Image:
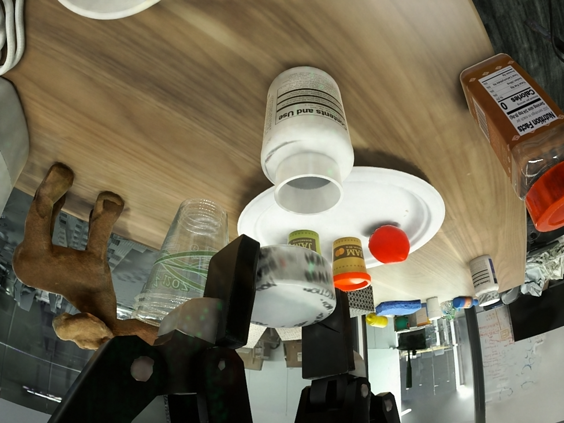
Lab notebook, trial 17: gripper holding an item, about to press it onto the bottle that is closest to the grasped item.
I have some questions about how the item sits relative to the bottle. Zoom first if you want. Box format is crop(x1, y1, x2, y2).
crop(140, 140, 380, 380)
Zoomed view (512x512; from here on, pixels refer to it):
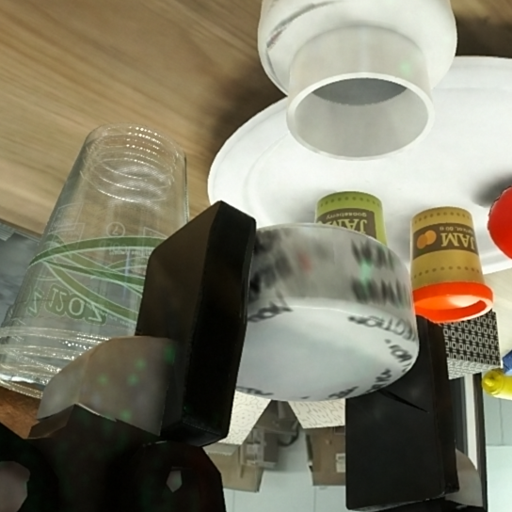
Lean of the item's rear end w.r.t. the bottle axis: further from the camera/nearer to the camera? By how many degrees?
13 deg nearer
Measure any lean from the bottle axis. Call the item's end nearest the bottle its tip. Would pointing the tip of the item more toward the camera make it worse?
No
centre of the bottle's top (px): (360, 121)
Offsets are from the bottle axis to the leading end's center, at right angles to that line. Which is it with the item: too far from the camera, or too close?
Too far from the camera, 3.2 mm.
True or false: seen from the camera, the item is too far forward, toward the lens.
False
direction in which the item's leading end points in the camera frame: [0.01, -0.70, 0.72]
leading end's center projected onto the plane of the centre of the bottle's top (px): (308, 131)
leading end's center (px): (304, 283)
